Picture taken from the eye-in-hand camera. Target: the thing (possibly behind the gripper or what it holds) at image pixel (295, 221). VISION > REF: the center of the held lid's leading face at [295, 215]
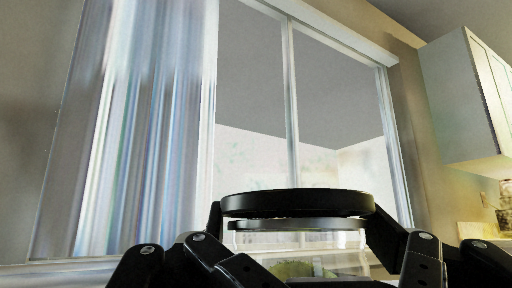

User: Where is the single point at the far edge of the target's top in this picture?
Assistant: [295, 223]
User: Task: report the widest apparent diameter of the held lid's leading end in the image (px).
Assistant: 156
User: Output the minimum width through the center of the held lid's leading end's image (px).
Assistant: 10
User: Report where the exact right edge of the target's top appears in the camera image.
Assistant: [366, 219]
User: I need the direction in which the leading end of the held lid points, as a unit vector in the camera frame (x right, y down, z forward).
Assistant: [0.01, 0.95, -0.31]
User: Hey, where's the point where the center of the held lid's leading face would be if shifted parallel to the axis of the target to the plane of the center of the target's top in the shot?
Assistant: [295, 220]
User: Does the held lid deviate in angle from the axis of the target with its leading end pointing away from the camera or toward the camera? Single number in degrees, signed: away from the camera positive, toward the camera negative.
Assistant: 0
